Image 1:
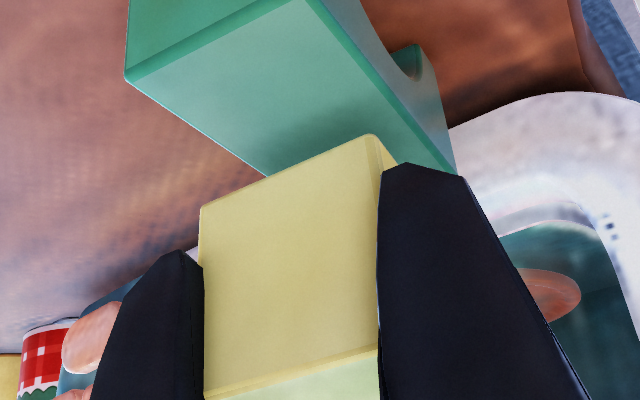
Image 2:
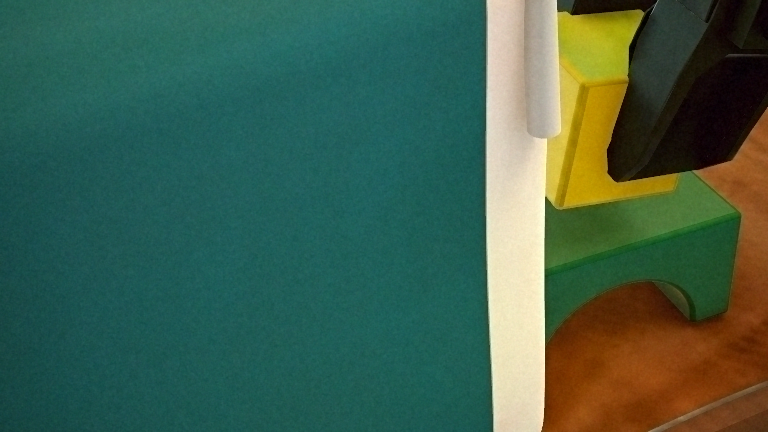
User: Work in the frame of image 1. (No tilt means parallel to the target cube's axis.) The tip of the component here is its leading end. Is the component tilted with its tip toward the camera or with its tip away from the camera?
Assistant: It's tilted 9° with its tip away from the camera.
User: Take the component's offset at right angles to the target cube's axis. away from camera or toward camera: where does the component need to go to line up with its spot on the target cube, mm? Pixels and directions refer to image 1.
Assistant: toward camera, 1.8 mm
